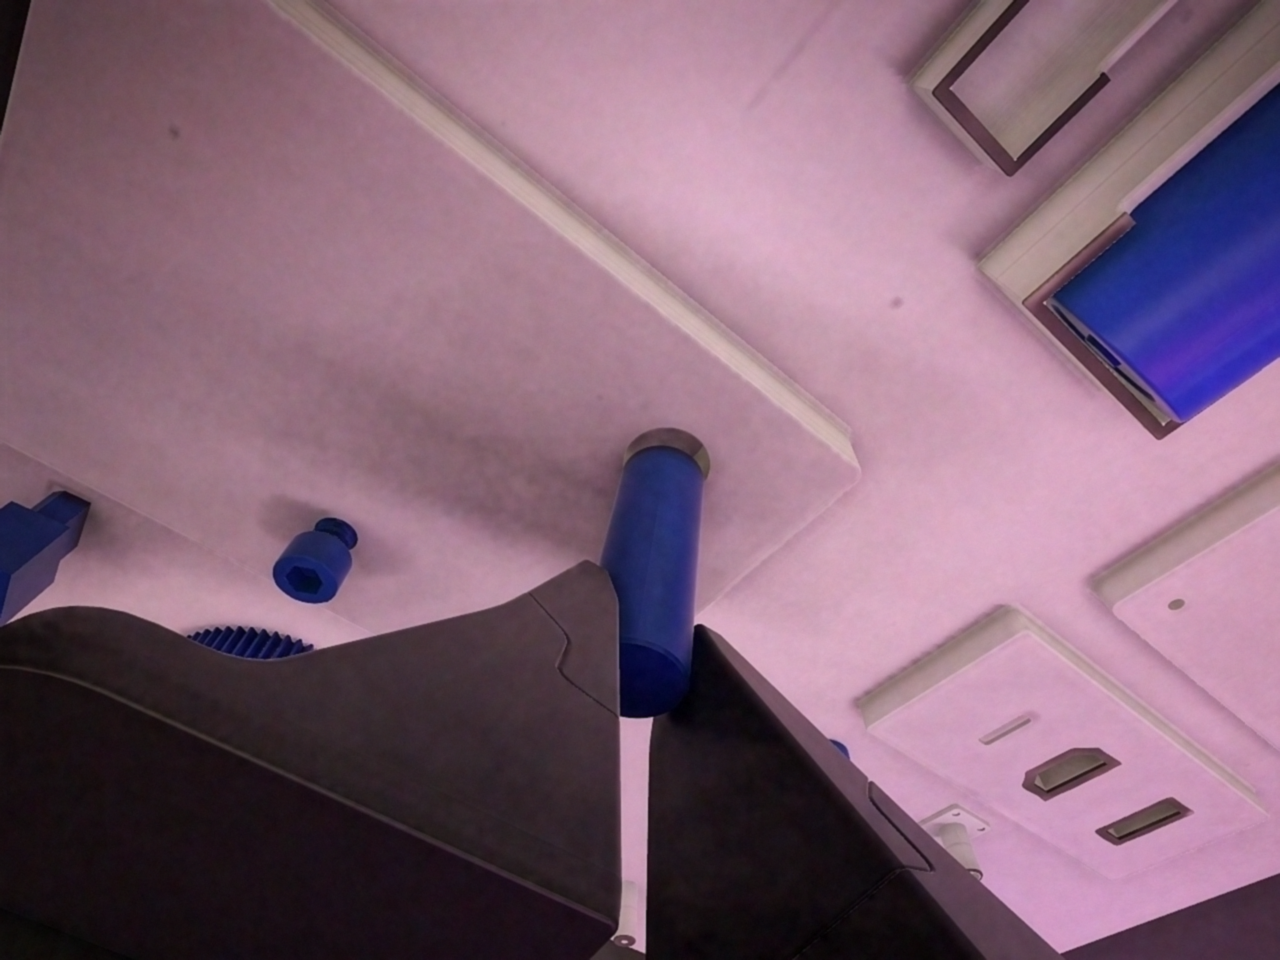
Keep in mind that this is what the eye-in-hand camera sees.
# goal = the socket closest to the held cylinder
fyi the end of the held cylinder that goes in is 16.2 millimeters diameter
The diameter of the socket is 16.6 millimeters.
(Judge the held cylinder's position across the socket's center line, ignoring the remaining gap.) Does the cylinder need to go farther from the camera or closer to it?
Closer to the camera, by 1.8 mm.

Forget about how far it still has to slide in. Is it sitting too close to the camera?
No

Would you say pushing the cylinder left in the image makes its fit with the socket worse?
Yes

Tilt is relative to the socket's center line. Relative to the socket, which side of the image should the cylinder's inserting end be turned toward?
Left

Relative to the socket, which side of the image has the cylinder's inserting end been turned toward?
Right
